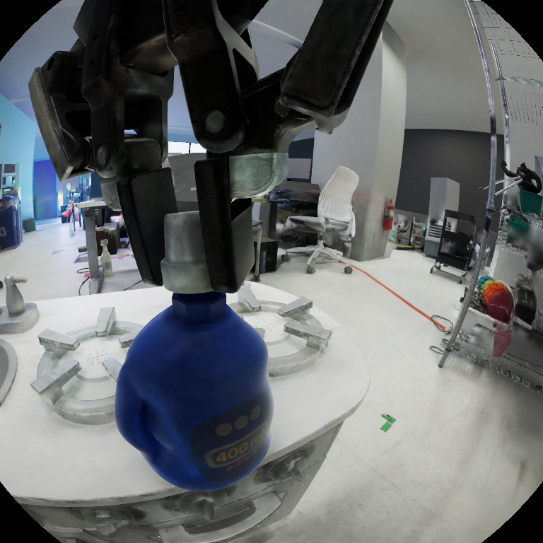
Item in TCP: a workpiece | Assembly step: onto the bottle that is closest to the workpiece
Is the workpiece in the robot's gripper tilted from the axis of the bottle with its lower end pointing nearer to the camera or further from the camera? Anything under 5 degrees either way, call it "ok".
ok
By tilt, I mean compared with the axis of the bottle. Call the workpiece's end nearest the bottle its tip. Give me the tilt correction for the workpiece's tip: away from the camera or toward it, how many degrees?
Away from the camera, 3°
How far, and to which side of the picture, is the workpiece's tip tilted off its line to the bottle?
5° to the right
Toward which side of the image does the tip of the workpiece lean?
Right
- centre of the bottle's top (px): (199, 292)
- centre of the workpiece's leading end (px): (199, 281)
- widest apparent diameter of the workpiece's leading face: 71 px
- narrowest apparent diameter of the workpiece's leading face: 23 px
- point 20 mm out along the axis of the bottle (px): (198, 234)
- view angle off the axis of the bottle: 66 degrees
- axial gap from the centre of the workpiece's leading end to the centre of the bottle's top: 3.3 mm
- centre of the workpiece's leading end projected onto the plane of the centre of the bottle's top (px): (199, 290)
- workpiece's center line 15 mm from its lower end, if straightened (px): (198, 238)
